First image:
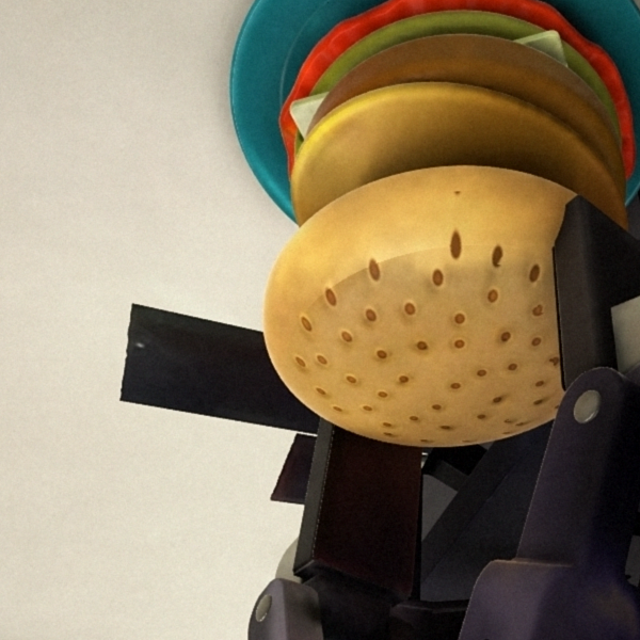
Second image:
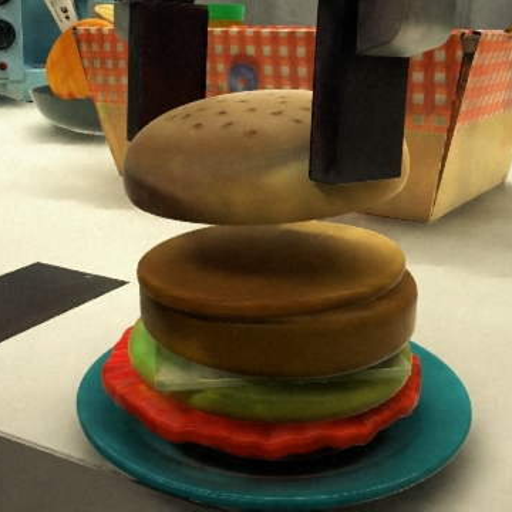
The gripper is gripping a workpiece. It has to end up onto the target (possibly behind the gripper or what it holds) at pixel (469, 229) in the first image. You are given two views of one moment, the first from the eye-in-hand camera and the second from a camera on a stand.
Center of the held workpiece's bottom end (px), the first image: [453, 299]
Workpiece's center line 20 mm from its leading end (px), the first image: [462, 385]
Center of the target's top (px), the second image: [276, 252]
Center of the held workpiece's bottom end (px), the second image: [266, 183]
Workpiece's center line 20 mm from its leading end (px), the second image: [261, 102]
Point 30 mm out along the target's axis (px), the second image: [279, 130]
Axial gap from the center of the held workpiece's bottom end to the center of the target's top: 16 mm
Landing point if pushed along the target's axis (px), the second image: [265, 247]
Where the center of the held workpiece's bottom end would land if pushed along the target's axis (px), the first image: [453, 241]
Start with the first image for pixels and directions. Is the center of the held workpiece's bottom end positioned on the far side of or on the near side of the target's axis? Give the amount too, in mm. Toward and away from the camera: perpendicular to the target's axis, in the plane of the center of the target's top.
Far side, 3 mm
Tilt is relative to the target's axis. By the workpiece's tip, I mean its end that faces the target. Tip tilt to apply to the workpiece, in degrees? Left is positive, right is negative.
-4°
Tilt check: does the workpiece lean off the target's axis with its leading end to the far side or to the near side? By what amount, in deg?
Near side, 3°
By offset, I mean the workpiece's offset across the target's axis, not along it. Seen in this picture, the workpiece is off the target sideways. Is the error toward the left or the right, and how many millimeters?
Toward the left, 3 mm
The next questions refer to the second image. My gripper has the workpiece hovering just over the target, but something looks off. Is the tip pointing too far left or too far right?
Too far right.
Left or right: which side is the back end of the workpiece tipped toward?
Left
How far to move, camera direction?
4 mm toward the camera.
